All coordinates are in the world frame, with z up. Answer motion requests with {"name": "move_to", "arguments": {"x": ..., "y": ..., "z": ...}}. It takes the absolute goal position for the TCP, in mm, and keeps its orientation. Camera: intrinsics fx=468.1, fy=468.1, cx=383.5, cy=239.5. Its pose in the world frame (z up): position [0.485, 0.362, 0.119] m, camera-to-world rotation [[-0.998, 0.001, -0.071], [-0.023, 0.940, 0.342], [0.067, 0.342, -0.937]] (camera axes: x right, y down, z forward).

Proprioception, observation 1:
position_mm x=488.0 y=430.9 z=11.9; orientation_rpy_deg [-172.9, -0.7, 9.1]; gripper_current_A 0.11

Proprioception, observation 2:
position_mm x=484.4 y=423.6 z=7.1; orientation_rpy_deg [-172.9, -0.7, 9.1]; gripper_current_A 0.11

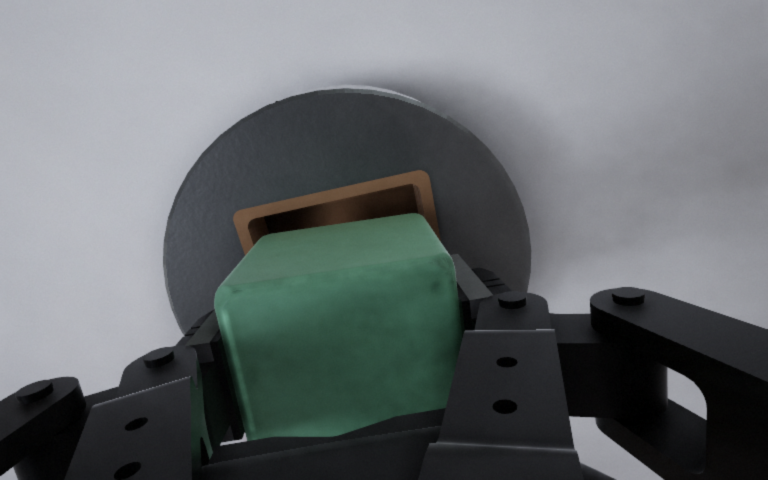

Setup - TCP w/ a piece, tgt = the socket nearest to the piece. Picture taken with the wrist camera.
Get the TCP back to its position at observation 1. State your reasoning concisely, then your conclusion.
Now at x=484.4 y=423.6 z=7.1
Move by x=3.6 y=7.3 z=4.8
x: 484.4 + 3.6 = 488.0
y: 423.6 + 7.3 = 430.9
z: 7.1 + 4.8 = 11.9
Answer: {"name": "move_to", "arguments": {"x": 488.0, "y": 430.9, "z": 11.9}}
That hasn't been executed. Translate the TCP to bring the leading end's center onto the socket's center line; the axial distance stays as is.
{"name": "move_to", "arguments": {"x": 484.9, "y": 420.3, "z": 7.1}}
